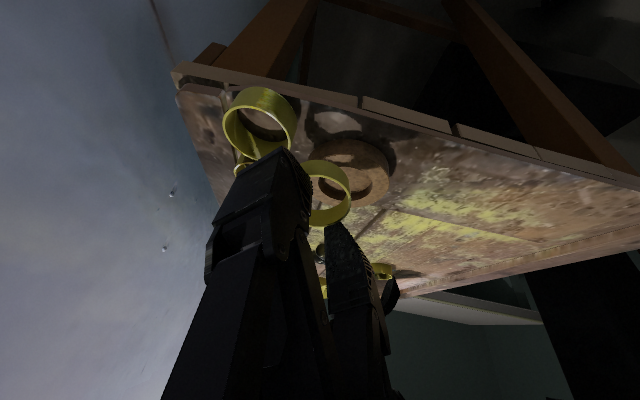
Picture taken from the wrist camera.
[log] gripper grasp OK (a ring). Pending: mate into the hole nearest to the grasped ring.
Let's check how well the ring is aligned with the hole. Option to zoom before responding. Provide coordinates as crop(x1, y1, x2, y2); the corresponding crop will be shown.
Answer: crop(240, 80, 420, 260)
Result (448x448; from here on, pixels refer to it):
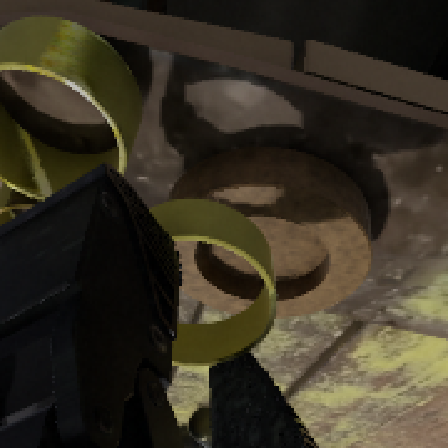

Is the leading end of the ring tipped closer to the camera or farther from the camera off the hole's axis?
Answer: farther

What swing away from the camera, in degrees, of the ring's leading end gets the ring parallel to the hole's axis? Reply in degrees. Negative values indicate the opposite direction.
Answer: -17

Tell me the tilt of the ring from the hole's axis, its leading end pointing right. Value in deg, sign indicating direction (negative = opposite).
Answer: -4

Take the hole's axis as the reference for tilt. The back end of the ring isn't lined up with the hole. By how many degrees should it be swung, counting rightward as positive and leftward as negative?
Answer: -4°

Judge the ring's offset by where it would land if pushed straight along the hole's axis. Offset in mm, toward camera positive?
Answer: 22.1 mm

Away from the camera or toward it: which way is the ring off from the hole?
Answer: toward
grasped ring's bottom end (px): [195, 268]
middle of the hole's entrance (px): [260, 263]
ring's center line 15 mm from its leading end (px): [192, 297]
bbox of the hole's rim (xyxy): [194, 216, 329, 301]
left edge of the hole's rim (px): [193, 255]
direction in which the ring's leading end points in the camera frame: [0.05, -0.64, 0.77]
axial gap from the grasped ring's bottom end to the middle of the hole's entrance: 22.5 mm
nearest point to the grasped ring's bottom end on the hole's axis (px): [256, 312]
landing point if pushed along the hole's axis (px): [204, 217]
